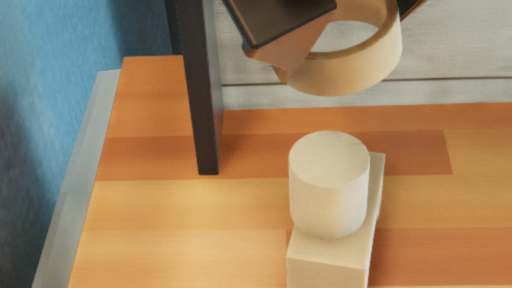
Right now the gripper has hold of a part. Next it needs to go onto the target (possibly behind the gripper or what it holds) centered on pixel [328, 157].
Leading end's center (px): x=338, y=53
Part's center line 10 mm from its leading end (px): x=334, y=29
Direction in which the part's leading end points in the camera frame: [0.21, 0.68, 0.70]
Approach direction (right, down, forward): [0.05, 0.72, 0.69]

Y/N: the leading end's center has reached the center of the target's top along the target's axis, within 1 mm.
No
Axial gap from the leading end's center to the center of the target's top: 43 mm

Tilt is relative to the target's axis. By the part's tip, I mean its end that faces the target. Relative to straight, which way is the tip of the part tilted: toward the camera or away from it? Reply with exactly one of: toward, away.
away

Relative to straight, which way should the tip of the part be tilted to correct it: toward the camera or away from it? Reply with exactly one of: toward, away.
toward

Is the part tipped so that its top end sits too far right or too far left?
left

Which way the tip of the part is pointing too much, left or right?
It points too much to the right.

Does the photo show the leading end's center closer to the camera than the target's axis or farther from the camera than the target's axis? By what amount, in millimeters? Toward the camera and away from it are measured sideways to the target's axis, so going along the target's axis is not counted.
4 mm farther
